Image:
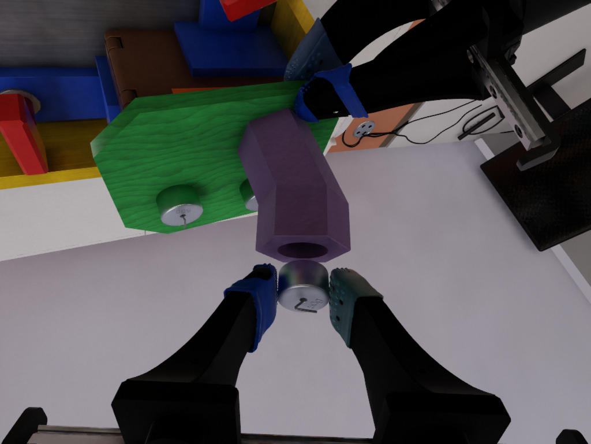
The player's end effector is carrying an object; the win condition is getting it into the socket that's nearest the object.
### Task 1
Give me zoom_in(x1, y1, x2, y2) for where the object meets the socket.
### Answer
zoom_in(250, 220, 360, 330)
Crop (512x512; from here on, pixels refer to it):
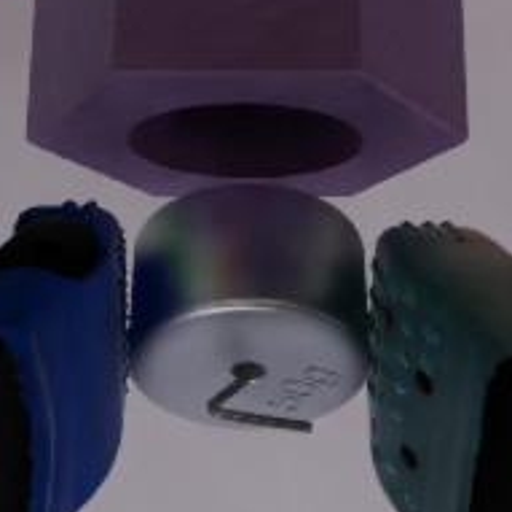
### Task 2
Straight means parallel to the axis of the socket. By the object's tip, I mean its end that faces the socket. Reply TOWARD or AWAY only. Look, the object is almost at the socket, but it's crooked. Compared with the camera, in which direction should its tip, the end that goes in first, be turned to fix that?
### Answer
TOWARD
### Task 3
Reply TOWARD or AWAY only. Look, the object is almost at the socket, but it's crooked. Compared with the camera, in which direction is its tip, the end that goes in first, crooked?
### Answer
AWAY
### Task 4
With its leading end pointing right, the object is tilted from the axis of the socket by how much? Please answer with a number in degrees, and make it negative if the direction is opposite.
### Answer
0
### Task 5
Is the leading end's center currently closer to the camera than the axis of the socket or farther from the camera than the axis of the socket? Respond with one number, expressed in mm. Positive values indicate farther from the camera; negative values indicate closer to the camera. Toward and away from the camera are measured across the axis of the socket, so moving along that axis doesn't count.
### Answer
+4.6
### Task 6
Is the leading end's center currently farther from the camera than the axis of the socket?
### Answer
yes
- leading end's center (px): (249,250)
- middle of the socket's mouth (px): (245,143)
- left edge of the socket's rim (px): (126,141)
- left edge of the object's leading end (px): (134,248)
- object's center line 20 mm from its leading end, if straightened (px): (247,442)
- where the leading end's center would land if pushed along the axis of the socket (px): (249,156)
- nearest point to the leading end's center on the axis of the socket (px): (244,238)
